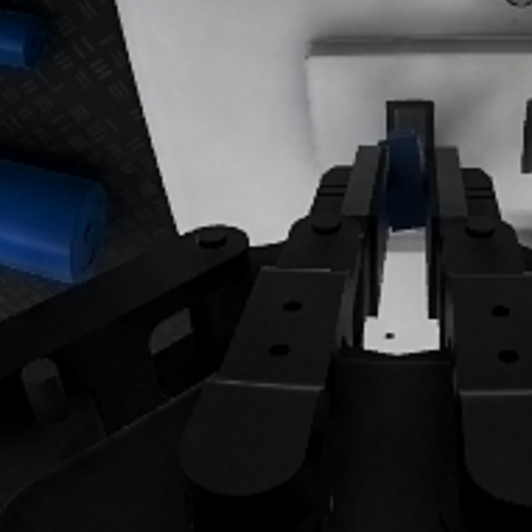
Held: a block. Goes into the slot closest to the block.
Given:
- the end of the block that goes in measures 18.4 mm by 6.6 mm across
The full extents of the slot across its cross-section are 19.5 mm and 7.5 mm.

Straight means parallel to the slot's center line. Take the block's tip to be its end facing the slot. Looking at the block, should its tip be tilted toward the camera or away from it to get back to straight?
toward

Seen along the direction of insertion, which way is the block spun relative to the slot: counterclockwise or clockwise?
It's spun counterclockwise.

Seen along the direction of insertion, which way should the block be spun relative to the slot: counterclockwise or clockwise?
It should be spun clockwise.

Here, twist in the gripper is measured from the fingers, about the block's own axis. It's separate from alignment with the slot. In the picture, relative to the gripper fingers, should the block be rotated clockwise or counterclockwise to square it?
It should be rotated clockwise.
